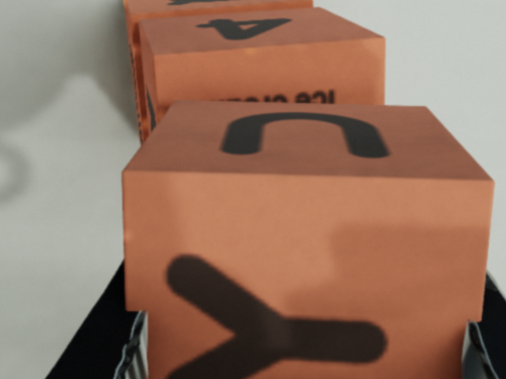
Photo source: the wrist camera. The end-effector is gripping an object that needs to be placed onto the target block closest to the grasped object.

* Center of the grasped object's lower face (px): (296,221)
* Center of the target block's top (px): (277,158)
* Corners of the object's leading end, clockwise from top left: (174,99), (427,105), (410,335), (176,328)
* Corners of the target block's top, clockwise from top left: (151,54), (387,35), (384,248), (170,277)
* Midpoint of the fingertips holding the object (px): (300,242)
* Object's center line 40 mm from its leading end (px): (300,313)
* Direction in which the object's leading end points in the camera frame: [0.02, -0.25, 0.97]
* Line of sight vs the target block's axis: 23.0°
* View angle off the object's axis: 20.3°
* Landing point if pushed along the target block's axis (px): (281,197)
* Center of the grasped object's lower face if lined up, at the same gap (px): (292,180)
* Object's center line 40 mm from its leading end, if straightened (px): (362,325)
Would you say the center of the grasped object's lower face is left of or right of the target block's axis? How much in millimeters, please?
Right, 1 mm
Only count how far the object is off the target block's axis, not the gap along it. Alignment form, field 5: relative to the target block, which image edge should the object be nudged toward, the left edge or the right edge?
Left edge
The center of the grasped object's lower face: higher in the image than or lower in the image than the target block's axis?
Lower
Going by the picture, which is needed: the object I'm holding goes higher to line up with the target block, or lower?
higher
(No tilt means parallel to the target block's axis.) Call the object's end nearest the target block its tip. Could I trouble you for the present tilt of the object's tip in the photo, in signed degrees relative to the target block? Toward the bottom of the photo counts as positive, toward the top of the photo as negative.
+3.6°
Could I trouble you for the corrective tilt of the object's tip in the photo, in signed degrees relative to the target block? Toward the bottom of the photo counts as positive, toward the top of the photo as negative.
-3.6°
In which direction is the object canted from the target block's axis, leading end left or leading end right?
Right
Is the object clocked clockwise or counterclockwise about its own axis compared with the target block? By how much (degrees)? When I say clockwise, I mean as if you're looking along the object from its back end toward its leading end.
Clockwise, 3.7°
